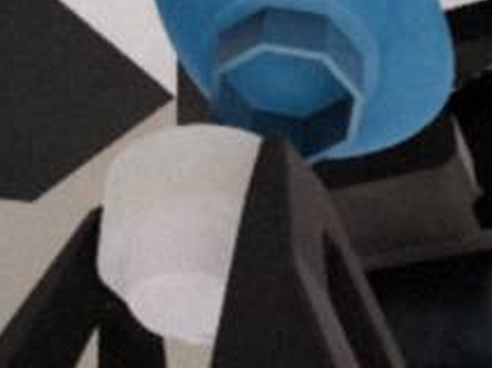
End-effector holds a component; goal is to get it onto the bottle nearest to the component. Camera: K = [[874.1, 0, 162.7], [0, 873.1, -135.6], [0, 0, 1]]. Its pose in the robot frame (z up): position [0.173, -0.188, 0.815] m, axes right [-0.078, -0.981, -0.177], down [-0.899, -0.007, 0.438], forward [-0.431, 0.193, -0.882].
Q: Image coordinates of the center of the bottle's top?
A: (283, 107)
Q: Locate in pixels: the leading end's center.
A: (201, 187)
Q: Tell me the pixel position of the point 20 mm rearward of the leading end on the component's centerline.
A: (205, 306)
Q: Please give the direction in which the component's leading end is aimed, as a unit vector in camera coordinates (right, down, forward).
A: [0.01, -0.56, 0.83]
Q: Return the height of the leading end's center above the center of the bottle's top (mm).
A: 8.6 mm
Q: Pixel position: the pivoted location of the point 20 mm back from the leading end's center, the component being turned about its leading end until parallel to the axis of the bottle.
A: (182, 293)
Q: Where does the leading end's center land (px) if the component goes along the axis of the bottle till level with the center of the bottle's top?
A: (208, 149)
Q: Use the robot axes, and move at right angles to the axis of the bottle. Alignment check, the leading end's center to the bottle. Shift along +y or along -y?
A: -y
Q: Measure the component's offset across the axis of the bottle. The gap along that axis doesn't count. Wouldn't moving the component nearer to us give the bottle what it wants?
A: Yes
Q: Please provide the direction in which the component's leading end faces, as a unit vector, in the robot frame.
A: [0.15, 0.15, -0.98]
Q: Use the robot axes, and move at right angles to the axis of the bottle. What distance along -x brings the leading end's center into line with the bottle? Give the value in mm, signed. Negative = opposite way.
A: -10.4
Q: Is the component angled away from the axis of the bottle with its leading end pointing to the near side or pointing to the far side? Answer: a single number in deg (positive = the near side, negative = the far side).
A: 7
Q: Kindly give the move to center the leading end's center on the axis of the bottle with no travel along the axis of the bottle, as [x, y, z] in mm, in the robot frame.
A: [10.4, -13.0, 0.0]
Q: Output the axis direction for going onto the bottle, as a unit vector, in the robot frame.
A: [0.00, 0.00, -1.00]
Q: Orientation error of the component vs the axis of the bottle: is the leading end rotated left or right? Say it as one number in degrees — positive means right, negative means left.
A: -10
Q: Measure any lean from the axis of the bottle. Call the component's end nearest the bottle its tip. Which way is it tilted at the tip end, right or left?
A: left
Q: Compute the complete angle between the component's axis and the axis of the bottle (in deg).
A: 12 deg
